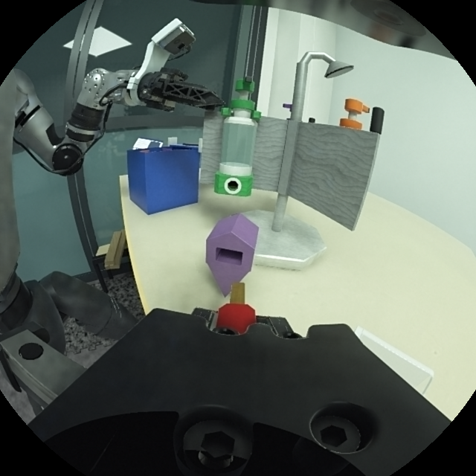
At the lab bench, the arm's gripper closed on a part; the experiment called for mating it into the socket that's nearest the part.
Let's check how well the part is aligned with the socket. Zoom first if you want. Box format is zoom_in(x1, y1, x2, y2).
zoom_in(170, 210, 310, 350)
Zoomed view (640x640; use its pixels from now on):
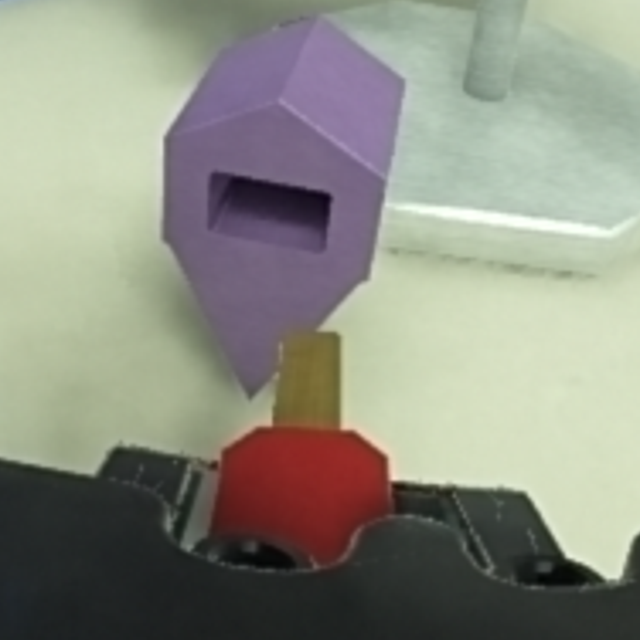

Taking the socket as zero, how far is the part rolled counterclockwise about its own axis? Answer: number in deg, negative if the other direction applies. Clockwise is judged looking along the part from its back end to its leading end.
6

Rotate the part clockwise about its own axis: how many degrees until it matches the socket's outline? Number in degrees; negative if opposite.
6

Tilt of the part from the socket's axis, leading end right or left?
Left

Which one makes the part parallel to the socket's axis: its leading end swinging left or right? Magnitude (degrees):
Right, 5 degrees

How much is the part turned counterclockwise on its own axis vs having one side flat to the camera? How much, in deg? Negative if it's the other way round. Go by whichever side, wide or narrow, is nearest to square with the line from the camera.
1

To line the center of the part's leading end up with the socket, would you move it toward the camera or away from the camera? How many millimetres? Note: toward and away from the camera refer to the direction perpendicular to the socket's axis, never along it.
Away, 4.9 mm

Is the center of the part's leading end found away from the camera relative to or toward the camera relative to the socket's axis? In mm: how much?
Toward, 4.9 mm

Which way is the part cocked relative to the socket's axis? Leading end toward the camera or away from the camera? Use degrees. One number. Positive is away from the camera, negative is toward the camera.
11

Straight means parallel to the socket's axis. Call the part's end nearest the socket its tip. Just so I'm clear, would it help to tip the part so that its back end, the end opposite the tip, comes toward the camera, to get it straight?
No
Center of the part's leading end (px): (312,334)
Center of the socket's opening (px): (267,212)
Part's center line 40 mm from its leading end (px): (302,514)
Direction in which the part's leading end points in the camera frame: [0.03, -0.32, 0.95]
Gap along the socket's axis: 33.5 mm
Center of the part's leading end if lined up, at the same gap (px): (222,329)
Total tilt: 13 degrees
